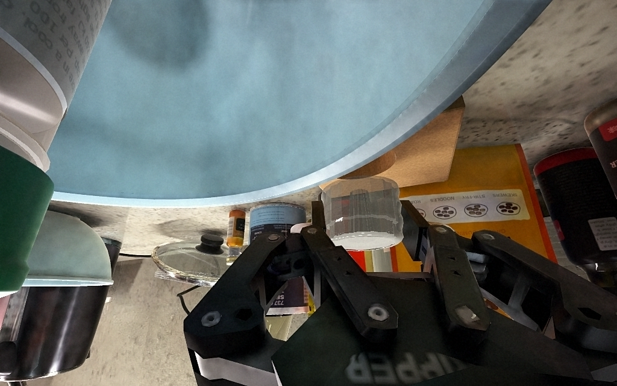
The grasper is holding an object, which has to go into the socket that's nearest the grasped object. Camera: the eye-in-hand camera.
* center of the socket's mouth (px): [356, 163]
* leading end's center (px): [359, 192]
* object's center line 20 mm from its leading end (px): [361, 221]
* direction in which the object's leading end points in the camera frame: [0.00, -0.92, 0.40]
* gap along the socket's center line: 20 mm
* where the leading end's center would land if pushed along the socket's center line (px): [356, 165]
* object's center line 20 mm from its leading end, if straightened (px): [361, 221]
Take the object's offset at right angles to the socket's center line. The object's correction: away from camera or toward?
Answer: Toward the camera.
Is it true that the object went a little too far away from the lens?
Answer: Yes
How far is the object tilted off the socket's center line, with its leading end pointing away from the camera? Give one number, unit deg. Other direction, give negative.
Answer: 2
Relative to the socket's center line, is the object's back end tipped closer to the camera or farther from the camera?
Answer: closer
